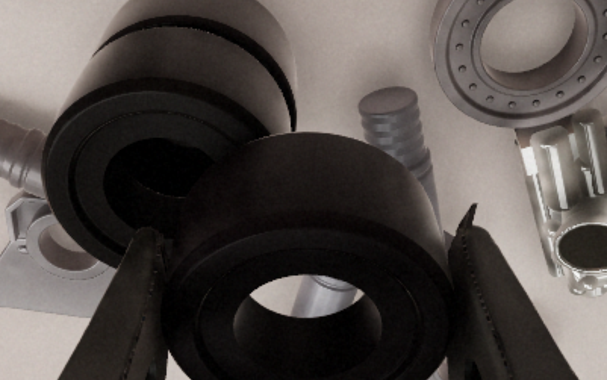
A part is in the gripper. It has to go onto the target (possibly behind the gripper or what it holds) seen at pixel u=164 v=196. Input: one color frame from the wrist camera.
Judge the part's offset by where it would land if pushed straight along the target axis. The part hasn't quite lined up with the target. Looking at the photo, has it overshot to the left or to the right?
It has overshot to the right.
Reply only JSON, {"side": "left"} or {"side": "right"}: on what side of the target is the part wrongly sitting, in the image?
{"side": "right"}
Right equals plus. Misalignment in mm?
25.6 mm
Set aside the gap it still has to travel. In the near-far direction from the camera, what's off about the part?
It's too far from the camera.
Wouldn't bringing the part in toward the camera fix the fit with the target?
Yes
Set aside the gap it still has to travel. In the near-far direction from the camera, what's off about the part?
It's too far from the camera.
